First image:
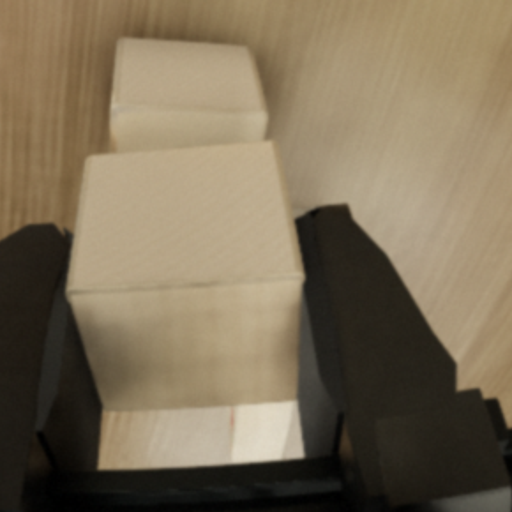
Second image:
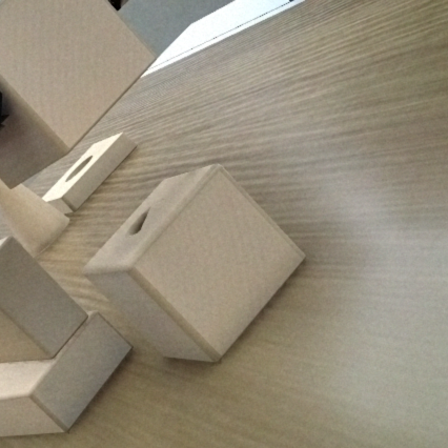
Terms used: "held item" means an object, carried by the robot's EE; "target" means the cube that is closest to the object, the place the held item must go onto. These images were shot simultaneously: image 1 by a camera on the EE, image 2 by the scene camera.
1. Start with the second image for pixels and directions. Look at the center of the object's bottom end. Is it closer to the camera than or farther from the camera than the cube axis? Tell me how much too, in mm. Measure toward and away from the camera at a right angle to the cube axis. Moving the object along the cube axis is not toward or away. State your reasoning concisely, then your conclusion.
The second image: leading end at (82, 126), cube at (145, 218)
The first image: leading end at (189, 217), cube at (185, 169)
Let g be the gap along the axis, d the offset away from the second image's camera, and s the offset to the right in the second image
s ≈ 3.8 mm
In the second image it looks 22.9 mm out along the axis: 0.98 g + 0.21 d = 22.9
In the first image it looks 8.2 mm out along the axis: 0.61 g + 0.71 d - 0.36 s = 8.2
Solving: g = 25.1 mm, d = -8.1 mm
So: 8.1 mm closer
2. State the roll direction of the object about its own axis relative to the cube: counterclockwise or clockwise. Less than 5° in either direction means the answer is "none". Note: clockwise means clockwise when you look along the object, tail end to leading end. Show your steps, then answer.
Across its leading end, its midline runs from (36, 174) to (125, 80)
Matched to the cube, that would run from (32, 176) to (131, 77)
So it's rolled about 10° counterclockwise
So: counterclockwise
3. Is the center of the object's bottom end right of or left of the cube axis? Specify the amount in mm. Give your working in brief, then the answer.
Leading end at (82, 126), cube at (145, 218)
Gap along the axis ≈ 25.2 mm
Pushed straight on, it lands at (164, 211)
Its miss has a component of 17.8 px right
Scale that way ≈ 4.63 px/mm
Offset = 17.8 / 4.63 = 3.8 mm
So: 3.8 mm right
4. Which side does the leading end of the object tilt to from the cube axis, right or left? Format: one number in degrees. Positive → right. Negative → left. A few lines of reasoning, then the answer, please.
Leading end at (82, 126)
20 mm back along its center line: (16, 54)
If it were straight, that would be at (15, 55)
The difference has a component of 1.3 px right
At about 4.9 px/mm, that's 1.3 / 4.9 = 0.3 mm
Its tail end leans asin(0.3 / 20) = 1° that way, so its leading end points left
So: -1
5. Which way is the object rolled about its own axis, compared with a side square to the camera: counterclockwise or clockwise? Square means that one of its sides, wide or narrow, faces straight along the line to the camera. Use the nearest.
counterclockwise
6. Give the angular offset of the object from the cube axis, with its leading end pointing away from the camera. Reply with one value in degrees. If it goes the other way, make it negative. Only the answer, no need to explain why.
0
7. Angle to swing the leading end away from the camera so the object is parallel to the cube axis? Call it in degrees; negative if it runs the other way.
0
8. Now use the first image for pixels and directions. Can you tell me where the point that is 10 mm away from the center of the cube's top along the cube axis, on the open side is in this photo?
(186, 200)
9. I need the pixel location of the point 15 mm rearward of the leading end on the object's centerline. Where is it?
(192, 281)
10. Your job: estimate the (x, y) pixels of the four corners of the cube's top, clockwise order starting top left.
(110, 105), (271, 113), (250, 225), (107, 219)
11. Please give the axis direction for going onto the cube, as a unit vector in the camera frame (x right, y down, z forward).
[-0.01, -0.58, 0.81]
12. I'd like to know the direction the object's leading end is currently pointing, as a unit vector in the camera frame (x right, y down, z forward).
[0.00, -0.58, 0.81]
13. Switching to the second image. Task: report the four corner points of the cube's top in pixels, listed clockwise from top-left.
(164, 176), (219, 160), (123, 267), (77, 271)
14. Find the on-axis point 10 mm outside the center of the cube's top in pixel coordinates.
(114, 185)
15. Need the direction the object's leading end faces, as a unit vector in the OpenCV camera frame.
[0.68, 0.71, 0.17]
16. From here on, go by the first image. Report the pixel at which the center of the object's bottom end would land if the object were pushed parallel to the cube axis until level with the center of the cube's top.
(184, 133)
